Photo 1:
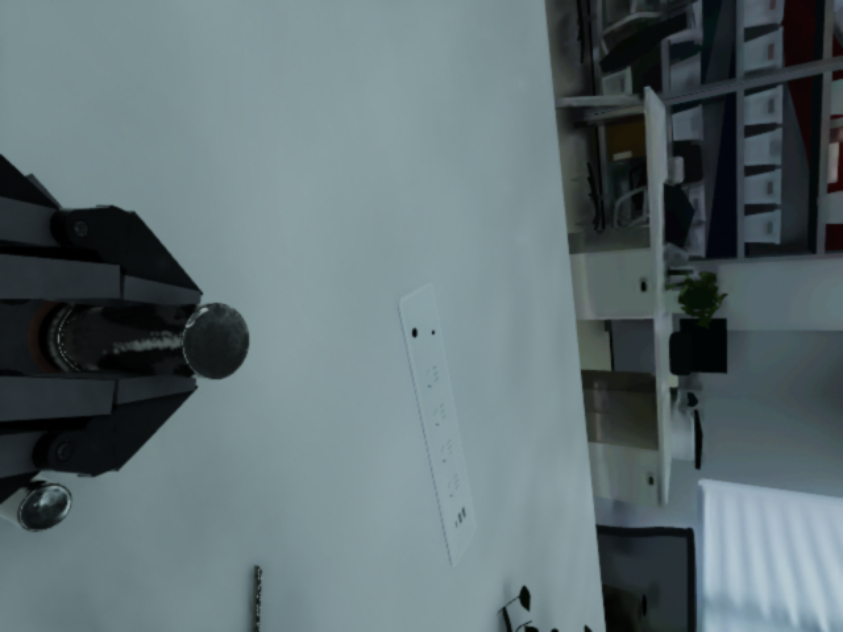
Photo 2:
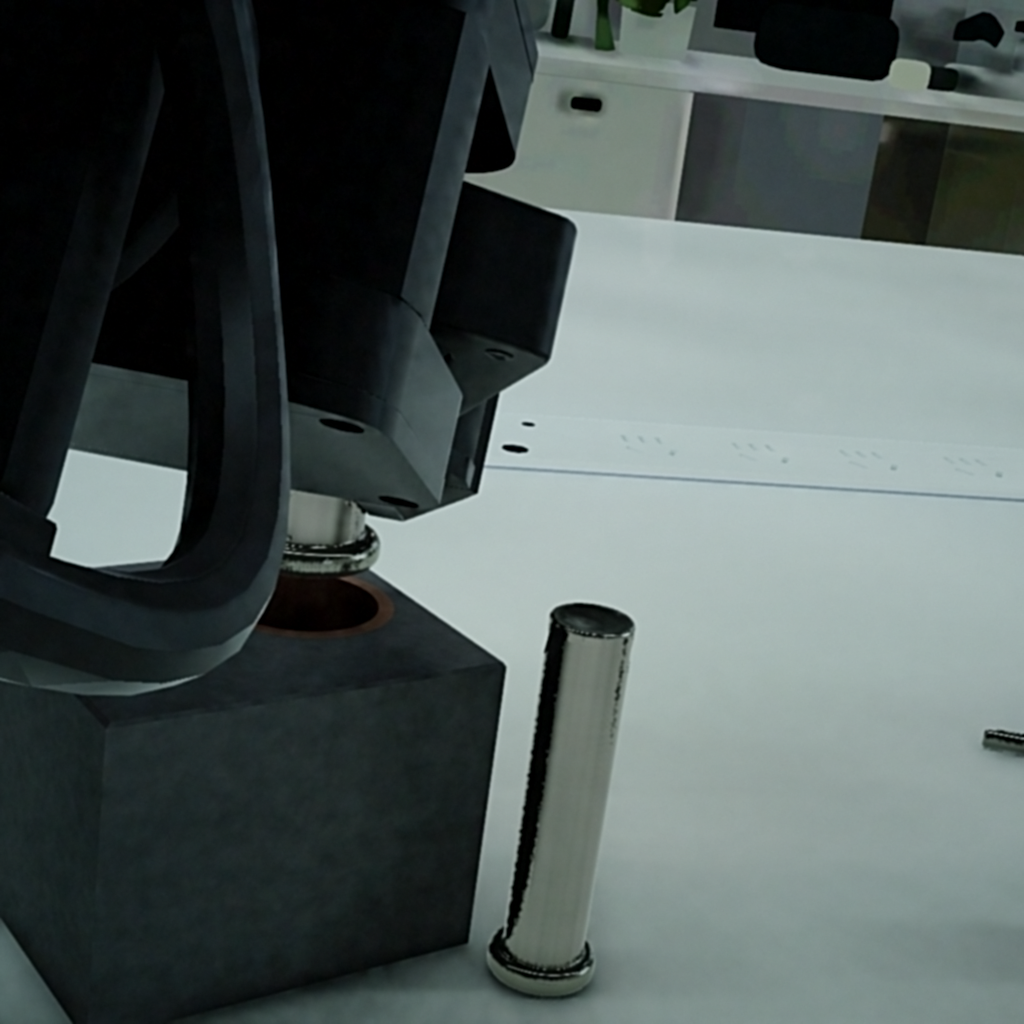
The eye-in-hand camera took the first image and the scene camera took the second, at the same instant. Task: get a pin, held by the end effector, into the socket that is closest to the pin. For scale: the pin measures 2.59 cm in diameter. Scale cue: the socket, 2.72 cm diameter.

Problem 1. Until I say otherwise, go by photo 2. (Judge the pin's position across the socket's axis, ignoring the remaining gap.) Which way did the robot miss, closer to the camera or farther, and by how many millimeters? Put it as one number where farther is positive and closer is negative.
-2.2 mm
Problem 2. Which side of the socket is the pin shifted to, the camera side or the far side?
The camera side, 2.2 mm.
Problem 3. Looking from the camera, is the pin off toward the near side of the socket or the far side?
Near side
